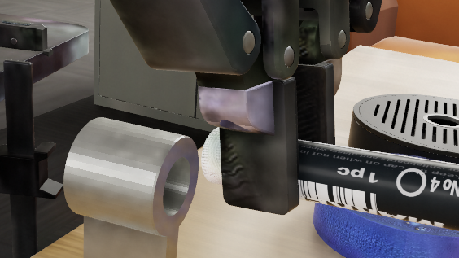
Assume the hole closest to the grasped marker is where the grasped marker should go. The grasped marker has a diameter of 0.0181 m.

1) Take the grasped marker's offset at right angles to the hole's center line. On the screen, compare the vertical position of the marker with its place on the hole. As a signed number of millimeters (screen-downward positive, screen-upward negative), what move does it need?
+13 mm
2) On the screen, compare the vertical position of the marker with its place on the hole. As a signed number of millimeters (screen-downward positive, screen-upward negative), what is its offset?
-13 mm
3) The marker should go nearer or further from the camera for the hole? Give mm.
Further, 9 mm.
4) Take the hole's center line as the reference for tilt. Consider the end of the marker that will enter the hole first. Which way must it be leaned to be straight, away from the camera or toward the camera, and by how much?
Toward the camera, 15°
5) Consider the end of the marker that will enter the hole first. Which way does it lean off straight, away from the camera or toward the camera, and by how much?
Away from the camera, 15°
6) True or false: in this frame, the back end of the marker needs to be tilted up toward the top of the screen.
False
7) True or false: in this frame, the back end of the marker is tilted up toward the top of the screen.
True
